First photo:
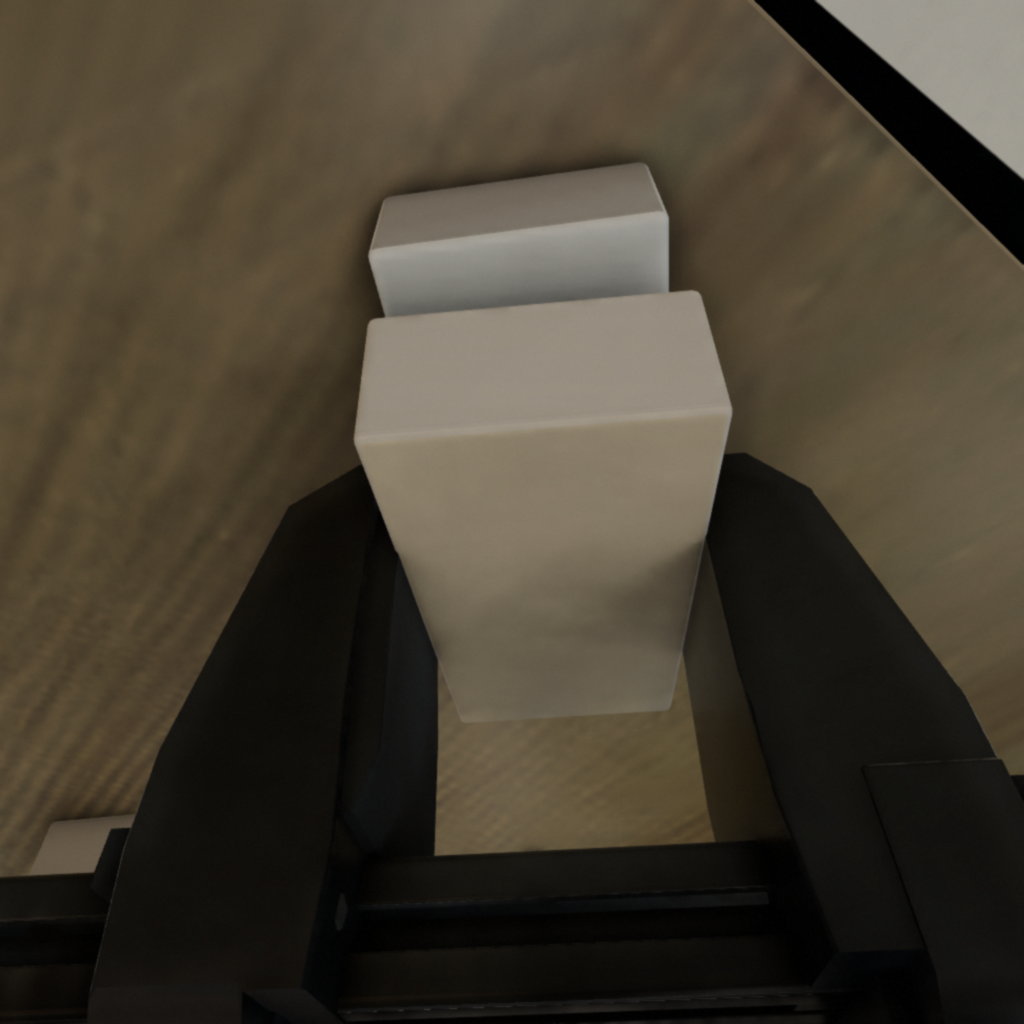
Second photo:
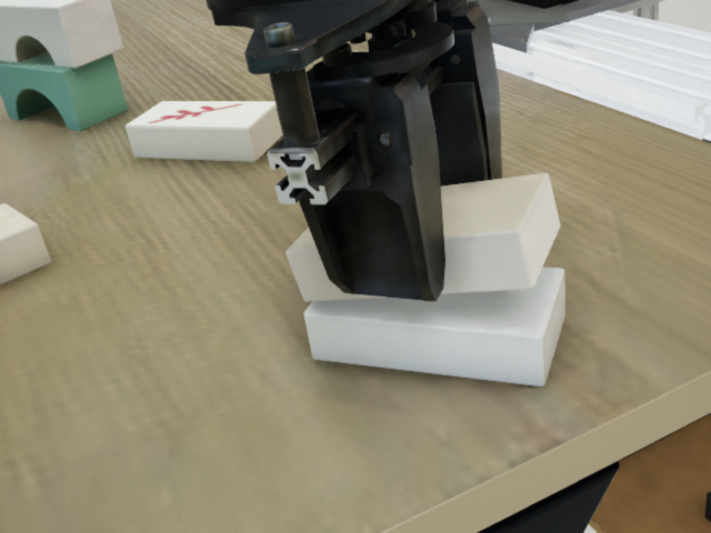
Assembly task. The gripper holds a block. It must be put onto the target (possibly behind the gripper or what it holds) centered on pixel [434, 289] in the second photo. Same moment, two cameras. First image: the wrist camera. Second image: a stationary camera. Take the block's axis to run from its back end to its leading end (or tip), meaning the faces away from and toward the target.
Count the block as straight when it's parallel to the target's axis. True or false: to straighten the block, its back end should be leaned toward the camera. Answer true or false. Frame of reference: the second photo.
true
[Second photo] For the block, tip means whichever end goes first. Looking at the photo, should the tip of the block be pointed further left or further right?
It should be pointed further left.
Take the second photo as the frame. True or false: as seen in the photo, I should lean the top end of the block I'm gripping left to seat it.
False
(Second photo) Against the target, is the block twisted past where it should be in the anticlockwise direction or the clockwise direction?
clockwise
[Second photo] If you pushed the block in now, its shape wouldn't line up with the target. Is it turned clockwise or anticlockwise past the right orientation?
It's turned clockwise past it.
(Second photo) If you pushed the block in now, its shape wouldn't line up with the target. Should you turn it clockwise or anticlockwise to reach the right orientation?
Turn it anticlockwise.
